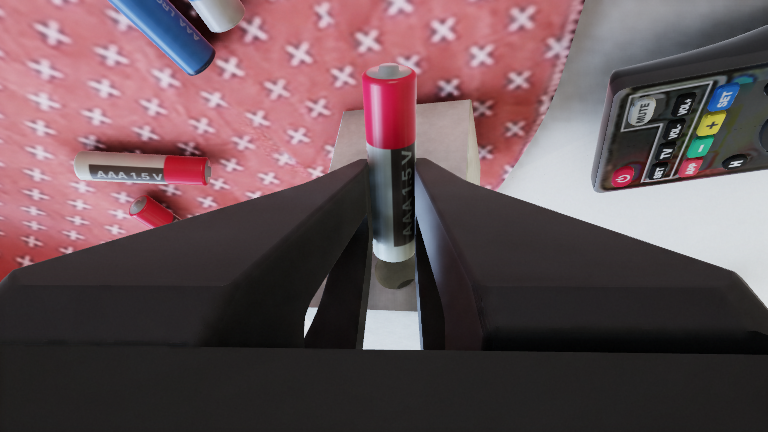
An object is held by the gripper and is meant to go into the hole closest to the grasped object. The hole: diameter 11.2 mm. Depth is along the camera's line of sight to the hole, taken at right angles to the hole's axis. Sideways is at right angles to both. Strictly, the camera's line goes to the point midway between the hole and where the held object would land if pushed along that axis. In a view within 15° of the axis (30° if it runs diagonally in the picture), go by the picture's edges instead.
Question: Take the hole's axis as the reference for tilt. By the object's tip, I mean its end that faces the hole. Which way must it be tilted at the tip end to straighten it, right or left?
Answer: right
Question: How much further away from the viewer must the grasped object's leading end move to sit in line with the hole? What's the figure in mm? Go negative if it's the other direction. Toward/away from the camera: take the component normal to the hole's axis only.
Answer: -2.1
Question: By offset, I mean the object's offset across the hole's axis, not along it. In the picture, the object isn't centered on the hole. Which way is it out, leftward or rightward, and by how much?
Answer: Rightward, 1.6 mm
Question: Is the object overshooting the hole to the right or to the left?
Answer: right
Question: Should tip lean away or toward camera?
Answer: away
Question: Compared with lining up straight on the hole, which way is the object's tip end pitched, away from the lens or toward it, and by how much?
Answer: Toward the lens, 15.8°
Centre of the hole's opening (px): (396, 268)
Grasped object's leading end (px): (394, 250)
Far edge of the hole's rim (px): (387, 251)
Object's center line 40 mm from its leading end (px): (389, 88)
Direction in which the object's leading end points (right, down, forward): [0.04, 0.82, 0.58]
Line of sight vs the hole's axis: 29.5°
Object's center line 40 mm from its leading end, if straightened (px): (339, 140)
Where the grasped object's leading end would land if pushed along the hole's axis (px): (398, 258)
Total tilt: 24.7°
